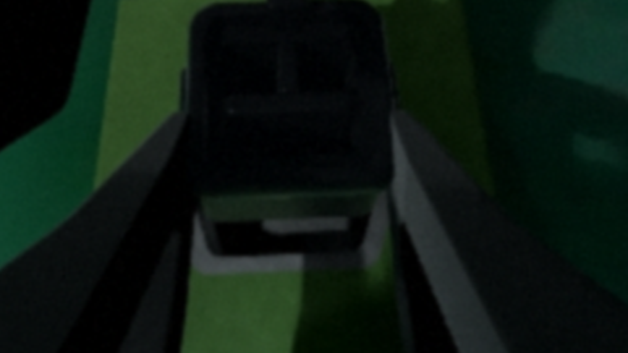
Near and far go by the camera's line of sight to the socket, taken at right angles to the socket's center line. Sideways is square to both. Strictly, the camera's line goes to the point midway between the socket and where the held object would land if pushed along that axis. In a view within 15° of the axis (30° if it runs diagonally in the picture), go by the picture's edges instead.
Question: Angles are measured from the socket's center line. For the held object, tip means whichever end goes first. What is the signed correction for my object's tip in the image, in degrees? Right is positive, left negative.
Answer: 9°
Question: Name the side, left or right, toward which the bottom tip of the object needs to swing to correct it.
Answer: right
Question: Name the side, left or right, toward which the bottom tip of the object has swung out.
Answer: left
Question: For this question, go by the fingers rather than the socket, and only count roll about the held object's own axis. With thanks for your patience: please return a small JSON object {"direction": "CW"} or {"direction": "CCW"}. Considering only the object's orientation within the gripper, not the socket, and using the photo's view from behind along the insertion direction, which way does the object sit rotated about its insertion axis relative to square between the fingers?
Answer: {"direction": "CCW"}
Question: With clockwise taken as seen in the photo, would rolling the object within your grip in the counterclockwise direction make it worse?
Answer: Yes
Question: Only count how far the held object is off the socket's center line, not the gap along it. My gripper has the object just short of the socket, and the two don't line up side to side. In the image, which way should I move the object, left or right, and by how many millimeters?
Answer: Left, 3.1 mm
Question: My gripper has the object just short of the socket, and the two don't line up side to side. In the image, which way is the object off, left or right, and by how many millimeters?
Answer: Right, 3.1 mm
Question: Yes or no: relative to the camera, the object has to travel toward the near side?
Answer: No
